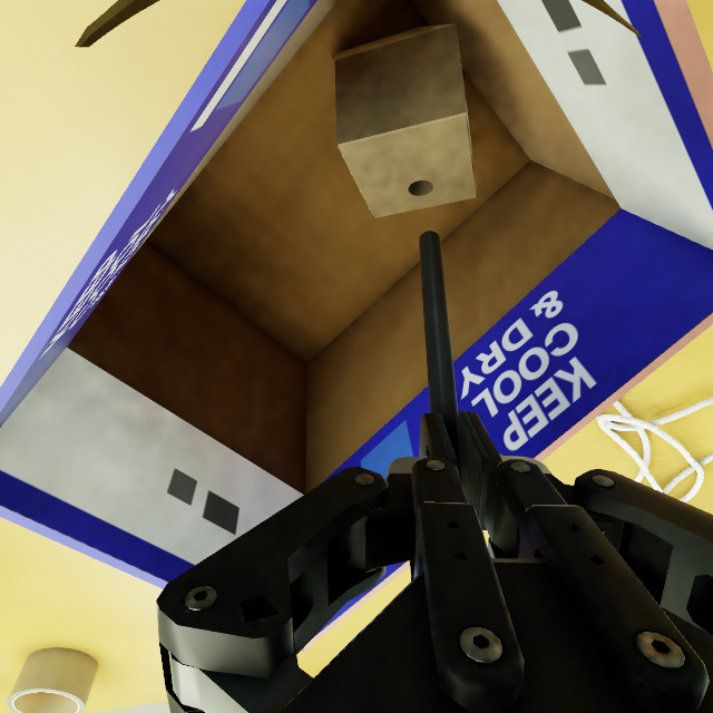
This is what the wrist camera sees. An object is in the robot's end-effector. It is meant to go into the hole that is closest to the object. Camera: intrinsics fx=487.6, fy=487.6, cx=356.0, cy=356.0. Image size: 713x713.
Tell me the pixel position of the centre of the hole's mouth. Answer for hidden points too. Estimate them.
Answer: (420, 188)

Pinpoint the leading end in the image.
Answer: (429, 235)

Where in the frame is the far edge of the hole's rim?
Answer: (421, 195)

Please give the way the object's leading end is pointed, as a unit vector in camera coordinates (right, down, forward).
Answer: [0.02, -0.84, 0.54]

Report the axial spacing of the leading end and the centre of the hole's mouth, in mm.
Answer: 33 mm

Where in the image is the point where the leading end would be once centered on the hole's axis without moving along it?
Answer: (425, 247)

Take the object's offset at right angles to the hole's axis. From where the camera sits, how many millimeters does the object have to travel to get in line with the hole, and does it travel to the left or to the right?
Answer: 2 mm, to the left

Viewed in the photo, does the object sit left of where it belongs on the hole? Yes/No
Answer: No

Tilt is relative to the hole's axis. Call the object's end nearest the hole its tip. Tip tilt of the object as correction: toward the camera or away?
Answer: As correction, the tip should be tilted 16° toward the camera.

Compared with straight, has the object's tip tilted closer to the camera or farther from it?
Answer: Farther from the camera.

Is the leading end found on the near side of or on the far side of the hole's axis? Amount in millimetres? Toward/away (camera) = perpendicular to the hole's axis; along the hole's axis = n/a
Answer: Near side, 10 mm

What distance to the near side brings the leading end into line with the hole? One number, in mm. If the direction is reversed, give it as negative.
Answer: -10
